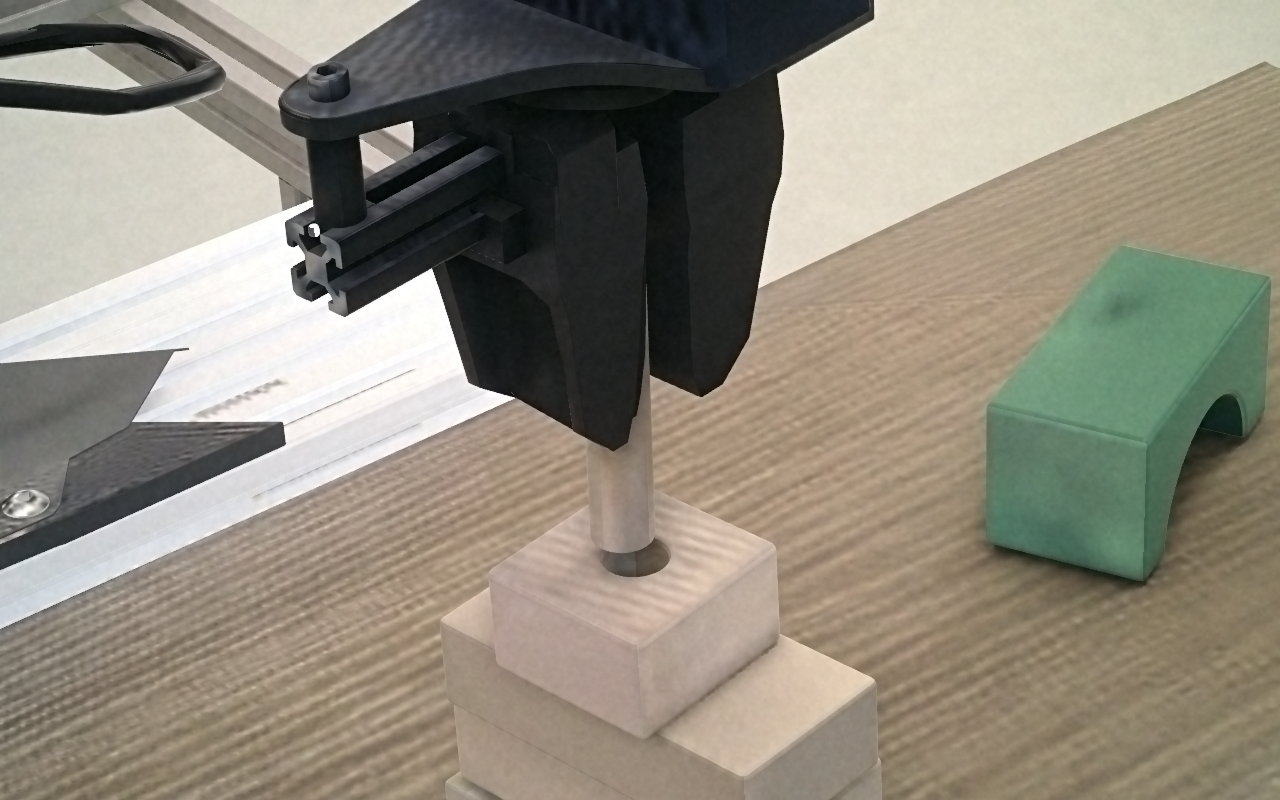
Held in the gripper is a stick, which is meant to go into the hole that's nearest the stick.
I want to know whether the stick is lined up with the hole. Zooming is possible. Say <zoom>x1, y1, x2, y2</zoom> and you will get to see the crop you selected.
<zoom>530, 410, 720, 600</zoom>
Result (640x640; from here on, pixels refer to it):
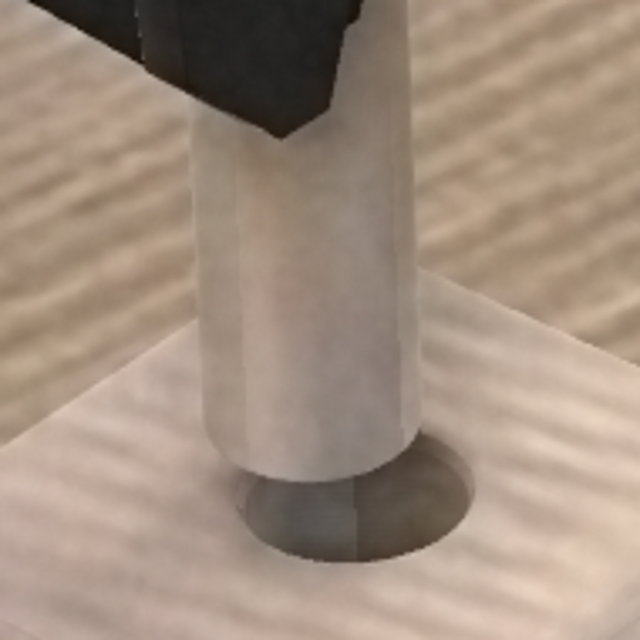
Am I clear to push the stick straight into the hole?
Not yet. Shift the stick 1.6 mm to the right. Then guide it straight in.
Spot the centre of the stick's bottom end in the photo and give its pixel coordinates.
(313, 422)
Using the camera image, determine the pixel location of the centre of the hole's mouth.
(355, 488)
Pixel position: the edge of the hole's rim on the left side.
(240, 496)
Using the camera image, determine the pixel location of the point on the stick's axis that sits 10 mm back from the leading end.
(304, 225)
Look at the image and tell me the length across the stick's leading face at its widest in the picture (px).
220 px
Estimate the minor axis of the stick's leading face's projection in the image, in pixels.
128 px
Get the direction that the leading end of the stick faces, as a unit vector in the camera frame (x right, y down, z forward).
[0.03, 0.83, 0.55]
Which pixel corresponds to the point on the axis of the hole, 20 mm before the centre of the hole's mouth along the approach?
(330, 89)
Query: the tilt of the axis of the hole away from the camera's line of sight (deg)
55°
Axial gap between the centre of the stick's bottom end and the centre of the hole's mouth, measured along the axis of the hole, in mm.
3.4 mm
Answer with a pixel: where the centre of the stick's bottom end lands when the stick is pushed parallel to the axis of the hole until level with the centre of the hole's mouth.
(317, 489)
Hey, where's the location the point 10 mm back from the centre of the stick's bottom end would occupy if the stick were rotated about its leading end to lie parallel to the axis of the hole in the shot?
(300, 223)
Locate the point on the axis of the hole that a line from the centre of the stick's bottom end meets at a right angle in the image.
(351, 421)
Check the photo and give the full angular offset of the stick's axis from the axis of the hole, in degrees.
1°
